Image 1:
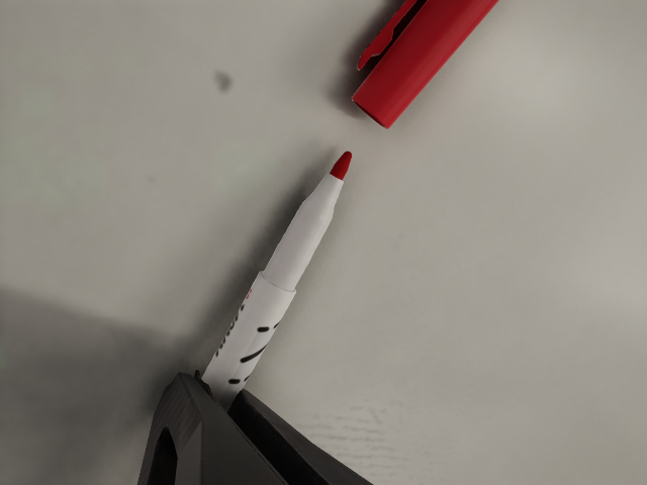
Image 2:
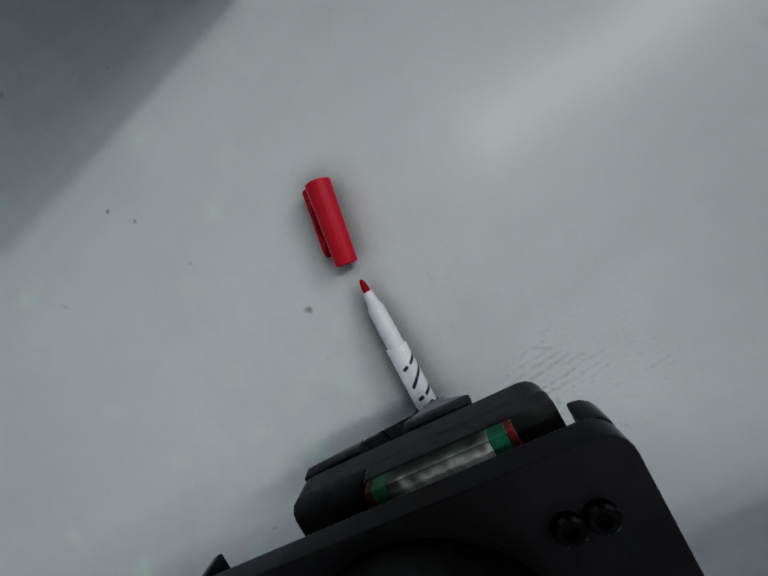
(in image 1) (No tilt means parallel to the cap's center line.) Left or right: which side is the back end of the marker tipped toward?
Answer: Right

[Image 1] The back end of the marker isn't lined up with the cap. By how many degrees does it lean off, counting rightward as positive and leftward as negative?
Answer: +11°

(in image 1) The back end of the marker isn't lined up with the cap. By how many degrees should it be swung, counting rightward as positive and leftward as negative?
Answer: -11°

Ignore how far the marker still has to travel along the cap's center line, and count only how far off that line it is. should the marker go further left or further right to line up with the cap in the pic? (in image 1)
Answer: further left

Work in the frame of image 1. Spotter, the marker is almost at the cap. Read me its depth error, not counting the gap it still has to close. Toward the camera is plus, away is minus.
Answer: -3 mm

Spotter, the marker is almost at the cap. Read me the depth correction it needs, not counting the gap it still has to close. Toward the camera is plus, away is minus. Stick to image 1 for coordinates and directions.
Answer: +3 mm

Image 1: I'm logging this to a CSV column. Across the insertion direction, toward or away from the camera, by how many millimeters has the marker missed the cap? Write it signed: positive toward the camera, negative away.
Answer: -3
